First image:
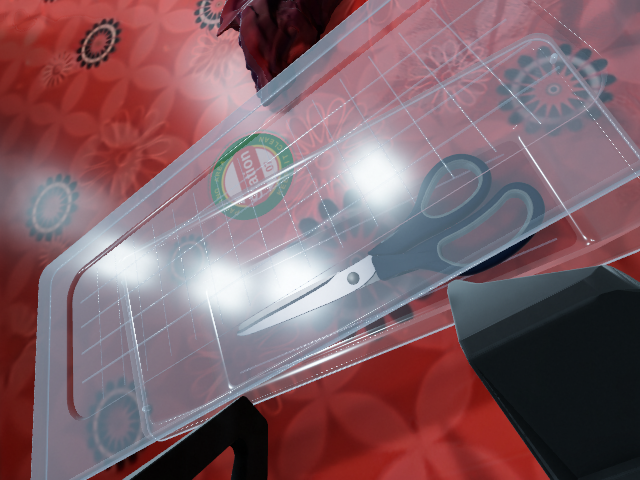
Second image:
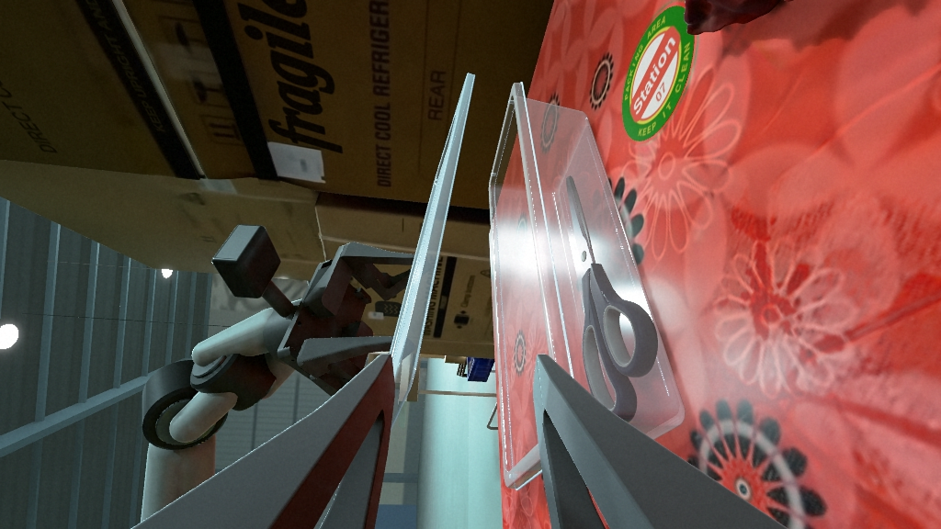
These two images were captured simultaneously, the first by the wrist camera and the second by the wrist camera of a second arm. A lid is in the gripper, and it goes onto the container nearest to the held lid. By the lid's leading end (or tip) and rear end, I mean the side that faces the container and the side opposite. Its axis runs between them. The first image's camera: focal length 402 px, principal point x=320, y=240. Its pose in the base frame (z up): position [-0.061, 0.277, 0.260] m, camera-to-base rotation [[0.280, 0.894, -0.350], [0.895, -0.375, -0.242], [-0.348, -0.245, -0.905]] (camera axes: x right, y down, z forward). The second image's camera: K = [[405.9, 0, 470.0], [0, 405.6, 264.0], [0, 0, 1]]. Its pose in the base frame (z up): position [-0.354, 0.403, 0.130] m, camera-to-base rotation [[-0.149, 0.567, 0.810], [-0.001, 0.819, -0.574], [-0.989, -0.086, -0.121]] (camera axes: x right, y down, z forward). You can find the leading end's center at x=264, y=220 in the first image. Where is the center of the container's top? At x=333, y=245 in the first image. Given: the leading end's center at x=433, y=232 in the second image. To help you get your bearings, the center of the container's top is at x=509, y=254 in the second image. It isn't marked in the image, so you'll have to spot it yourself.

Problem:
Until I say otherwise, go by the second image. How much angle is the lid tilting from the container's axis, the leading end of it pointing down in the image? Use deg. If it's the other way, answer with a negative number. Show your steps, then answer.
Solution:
Leading end at x=433, y=232
10 mm back along its center line: x=420, y=228
If it were straight, that would be at x=419, y=231
The difference has a component of 2.7 px up in the image
At about 1.43 px/mm, that's 2.7 / 1.43 = 1.9 mm
Its rear end leans asin(1.9 / 10) = 11° that way, so its leading end points down in the image
Final answer: 11

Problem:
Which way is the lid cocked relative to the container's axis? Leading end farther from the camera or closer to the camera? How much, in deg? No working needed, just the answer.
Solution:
Farther, 2°

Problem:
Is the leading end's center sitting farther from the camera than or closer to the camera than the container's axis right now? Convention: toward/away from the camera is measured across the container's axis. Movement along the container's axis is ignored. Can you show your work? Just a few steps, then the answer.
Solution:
The second image: leading end at x=433, y=232, container at x=509, y=254
The first image: leading end at x=264, y=220, container at x=333, y=245
Let g be the gap along the axis, d the offset away from the second image's camera, and s the offset downward in the second image
s ≈ -10.3 mm
In the second image it looks 54.6 mm out along the axis: 0.98 g + 0.21 d = 54.6
In the first image it looks 8.6 mm across the axis (down is positive): 0.95 d - 0.31 s = 8.6
Solving: g = 54.5 mm, d = 5.7 mm
Final answer: Farther

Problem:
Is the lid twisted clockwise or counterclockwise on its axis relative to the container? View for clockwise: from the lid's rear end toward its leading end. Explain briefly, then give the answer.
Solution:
Across its leading end, its midline runs from x=416, y=283 to x=457, y=164
Matched to the container, that would run from x=417, y=279 to x=456, y=168
So it's rolled about 4° counterclockwise
Final answer: Counterclockwise
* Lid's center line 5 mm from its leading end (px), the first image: x=256, y=215
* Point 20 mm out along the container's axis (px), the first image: x=320, y=235
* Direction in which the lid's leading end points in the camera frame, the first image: [0.50, 0.32, 0.81]
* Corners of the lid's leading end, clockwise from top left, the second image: x=476, y=72, x=413, y=383, x=370, y=474, x=440, y=181
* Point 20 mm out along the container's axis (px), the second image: x=482, y=251
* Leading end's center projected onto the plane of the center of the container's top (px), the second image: x=509, y=239
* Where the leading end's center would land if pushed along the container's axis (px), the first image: x=313, y=250

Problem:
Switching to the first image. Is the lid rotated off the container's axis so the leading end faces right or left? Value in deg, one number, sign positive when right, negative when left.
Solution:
10

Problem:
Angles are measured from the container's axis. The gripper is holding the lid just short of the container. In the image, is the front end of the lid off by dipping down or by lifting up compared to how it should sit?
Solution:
down

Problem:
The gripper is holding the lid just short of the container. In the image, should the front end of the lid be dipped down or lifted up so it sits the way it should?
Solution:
up
